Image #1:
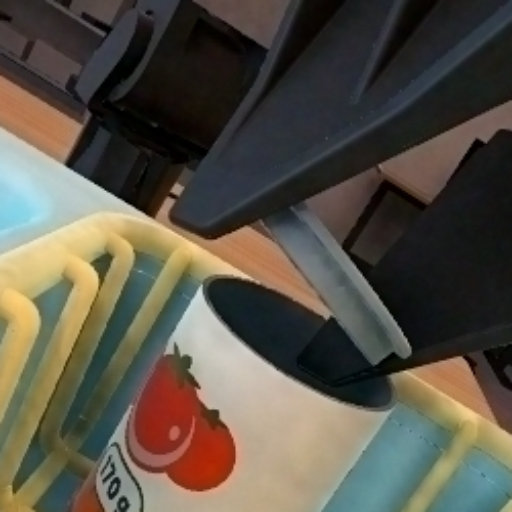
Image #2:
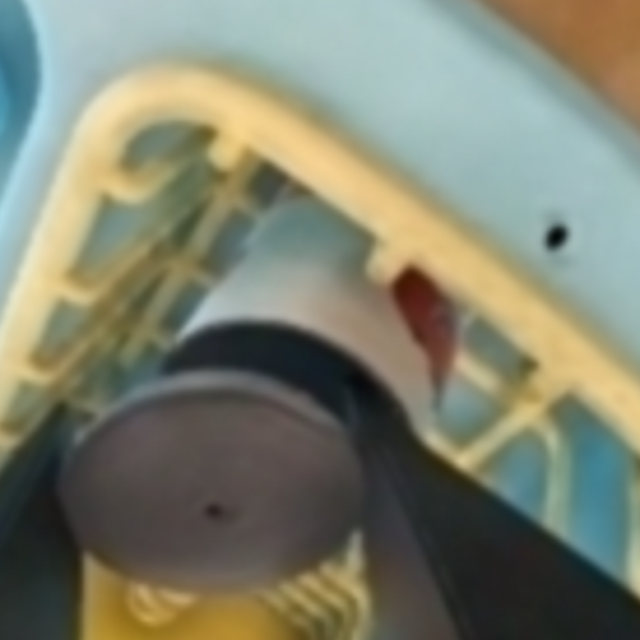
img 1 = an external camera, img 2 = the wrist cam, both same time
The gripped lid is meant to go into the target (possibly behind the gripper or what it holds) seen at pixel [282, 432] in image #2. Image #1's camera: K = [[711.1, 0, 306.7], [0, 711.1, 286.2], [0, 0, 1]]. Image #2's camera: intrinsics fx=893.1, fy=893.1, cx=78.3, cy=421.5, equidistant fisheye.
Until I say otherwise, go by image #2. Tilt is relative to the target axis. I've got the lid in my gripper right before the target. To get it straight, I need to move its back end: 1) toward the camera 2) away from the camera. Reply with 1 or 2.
2

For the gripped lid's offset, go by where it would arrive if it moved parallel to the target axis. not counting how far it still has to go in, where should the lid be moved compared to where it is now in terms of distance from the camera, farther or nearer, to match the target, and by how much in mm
nearer, 3 mm

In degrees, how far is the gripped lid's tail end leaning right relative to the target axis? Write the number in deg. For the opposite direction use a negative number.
22.6

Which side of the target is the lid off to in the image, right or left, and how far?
Left, 7 mm

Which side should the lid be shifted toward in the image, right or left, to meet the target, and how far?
Right, 7 mm
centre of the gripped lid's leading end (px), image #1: (304, 278)
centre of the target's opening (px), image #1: (301, 339)
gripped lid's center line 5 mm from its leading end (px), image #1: (325, 261)
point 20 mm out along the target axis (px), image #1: (355, 254)
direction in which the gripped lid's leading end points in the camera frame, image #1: [-0.79, 0.61, 0.00]
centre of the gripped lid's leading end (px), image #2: (213, 471)
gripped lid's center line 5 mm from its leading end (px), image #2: (213, 496)
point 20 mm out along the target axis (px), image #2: (235, 522)
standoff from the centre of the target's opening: 12 mm
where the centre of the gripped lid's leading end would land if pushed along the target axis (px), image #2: (241, 422)
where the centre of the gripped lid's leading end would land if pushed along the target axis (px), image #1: (272, 329)
